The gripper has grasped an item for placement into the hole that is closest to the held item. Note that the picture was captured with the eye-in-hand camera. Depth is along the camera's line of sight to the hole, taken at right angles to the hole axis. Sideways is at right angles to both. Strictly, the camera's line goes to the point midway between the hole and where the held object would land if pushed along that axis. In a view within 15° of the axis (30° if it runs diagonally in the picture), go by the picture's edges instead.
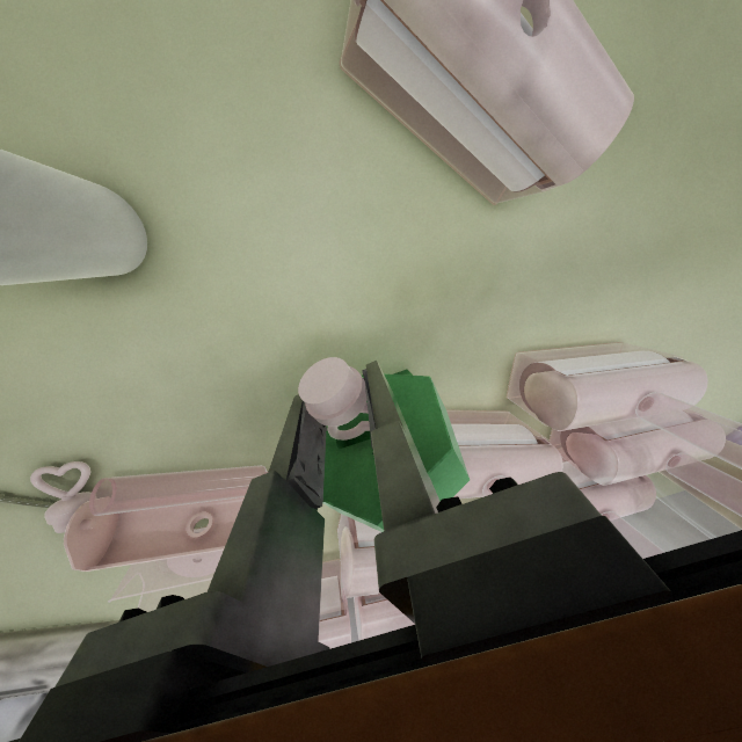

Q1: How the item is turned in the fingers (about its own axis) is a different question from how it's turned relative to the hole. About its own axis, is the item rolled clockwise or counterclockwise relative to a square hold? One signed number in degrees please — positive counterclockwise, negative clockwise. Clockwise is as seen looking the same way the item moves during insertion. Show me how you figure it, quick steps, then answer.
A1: Across its leading end, its midline runs from (343, 438) to (394, 423)
Square in the fingers, that would run from (343, 441) to (393, 421)
So it's rolled about 6° clockwise
Final answer: -6
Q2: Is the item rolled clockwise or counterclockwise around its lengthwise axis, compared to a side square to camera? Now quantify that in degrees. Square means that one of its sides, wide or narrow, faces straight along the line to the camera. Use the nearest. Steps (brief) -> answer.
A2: Across its leading end, its midline runs from (343, 438) to (394, 423)
Square to the camera, that would run from (347, 450) to (388, 412)
So it's rolled about 30° clockwise
Final answer: 30° clockwise
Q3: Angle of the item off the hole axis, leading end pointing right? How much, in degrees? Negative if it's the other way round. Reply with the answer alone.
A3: -1
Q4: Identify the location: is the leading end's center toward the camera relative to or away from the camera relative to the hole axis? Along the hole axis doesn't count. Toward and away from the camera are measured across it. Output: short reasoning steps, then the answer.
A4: Leading end at (368, 431), hole at (369, 431)
Gap along the axis ≈ 2.6 mm
Pushed straight in, it lands at (370, 434)
Its miss has a component of 3.4 px toward the camera
Scale that way ≈ 1.77 px/mm
Offset = 3.4 / 1.77 = 1.9 mm
Final answer: Toward
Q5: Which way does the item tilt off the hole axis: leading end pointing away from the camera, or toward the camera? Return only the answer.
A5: Away
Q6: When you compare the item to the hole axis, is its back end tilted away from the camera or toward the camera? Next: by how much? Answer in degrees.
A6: 5° toward
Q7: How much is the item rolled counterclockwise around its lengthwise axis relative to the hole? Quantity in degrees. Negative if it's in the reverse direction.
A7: 0
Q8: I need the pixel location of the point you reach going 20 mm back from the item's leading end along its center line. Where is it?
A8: (348, 408)
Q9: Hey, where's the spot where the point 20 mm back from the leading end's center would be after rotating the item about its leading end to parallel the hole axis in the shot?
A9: (345, 406)
